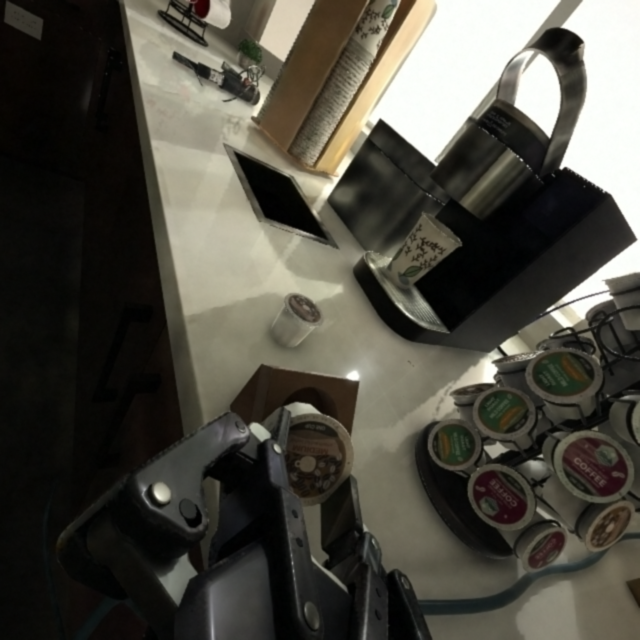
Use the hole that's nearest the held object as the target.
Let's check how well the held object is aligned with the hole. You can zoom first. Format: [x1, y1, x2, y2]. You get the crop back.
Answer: [230, 370, 390, 530]
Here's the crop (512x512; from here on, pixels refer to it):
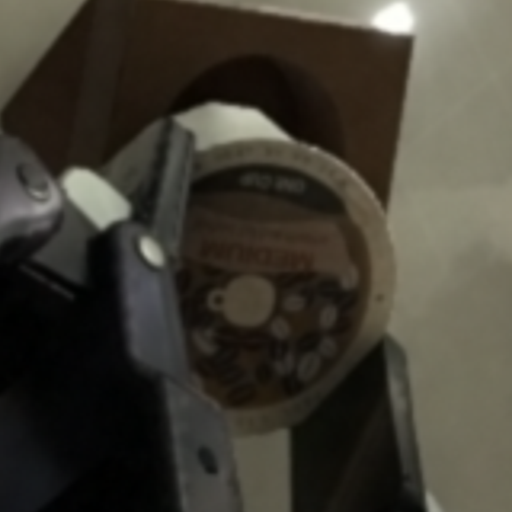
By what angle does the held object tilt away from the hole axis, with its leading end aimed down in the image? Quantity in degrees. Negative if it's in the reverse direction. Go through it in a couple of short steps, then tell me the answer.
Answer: Leading end at x=214, y=190
30 mm back along its center line: x=237, y=251
If it were straight, that would be at x=264, y=232
The difference has a component of 16.4 px down in the image
At about 5.66 px/mm, that's 16.4 / 5.66 = 2.9 mm
Its tail end leans asin(2.9 / 30) = 6° that way, so its leading end points up in the image
=> -6
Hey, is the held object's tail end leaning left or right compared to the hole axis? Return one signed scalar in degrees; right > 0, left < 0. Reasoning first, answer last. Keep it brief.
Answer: Leading end at x=214, y=190
30 mm back along its center line: x=237, y=251
If it were straight, that would be at x=264, y=232
The difference has a component of 26.9 px left
At about 5.3 px/mm, that's 26.9 / 5.3 = 5.1 mm
Its tail end leans asin(5.1 / 30) = 10° that way, so its leading end points right
=> -10
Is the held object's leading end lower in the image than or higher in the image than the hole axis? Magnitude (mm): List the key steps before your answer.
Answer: Leading end at x=214, y=190, hole at x=252, y=157
Gap along the axis ≈ 4.6 mm
Pushed straight in, it lands at x=208, y=184
Its miss has a component of 22.9 px down in the image
Scale that way ≈ 4.79 px/mm
Offset = 22.9 / 4.79 = 4.8 mm
=> lower, 4.8 mm
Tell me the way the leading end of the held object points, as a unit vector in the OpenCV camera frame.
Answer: [-0.20, -0.05, 0.98]
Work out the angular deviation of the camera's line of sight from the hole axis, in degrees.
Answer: 24°
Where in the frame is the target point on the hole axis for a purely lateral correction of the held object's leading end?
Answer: x=259, y=162
